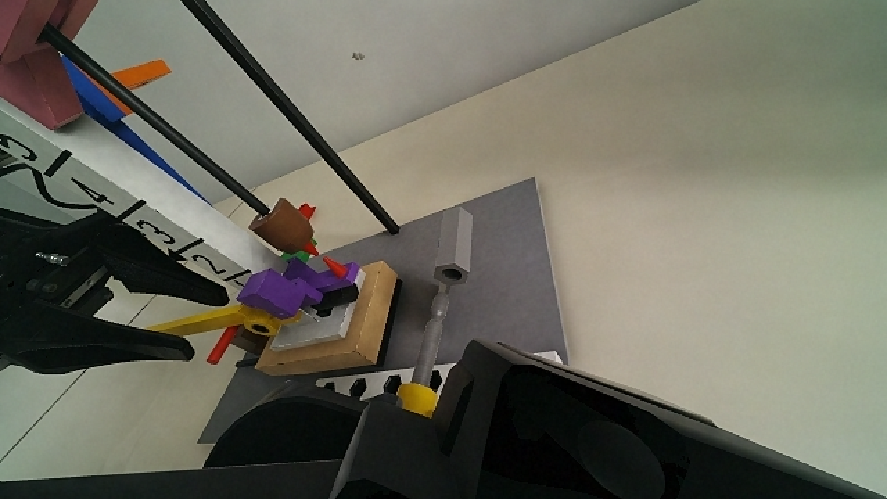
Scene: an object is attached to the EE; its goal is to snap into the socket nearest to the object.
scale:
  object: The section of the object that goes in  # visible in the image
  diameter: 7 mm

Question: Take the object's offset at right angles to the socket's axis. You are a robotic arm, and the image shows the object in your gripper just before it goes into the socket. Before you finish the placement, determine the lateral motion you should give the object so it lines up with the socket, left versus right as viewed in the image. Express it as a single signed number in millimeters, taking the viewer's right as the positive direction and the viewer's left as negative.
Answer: +2.9 mm
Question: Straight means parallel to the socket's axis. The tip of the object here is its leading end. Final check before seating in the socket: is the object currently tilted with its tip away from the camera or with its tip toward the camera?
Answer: It is tilted with its tip 4° away from the camera.
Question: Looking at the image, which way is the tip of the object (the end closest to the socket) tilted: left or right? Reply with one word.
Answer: right
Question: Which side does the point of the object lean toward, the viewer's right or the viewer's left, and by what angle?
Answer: The viewer's right, 6°
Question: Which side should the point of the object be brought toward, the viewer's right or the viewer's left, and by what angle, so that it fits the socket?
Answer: The viewer's left, 6°
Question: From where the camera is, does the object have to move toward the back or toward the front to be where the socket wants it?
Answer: front
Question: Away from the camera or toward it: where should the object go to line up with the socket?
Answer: Toward it
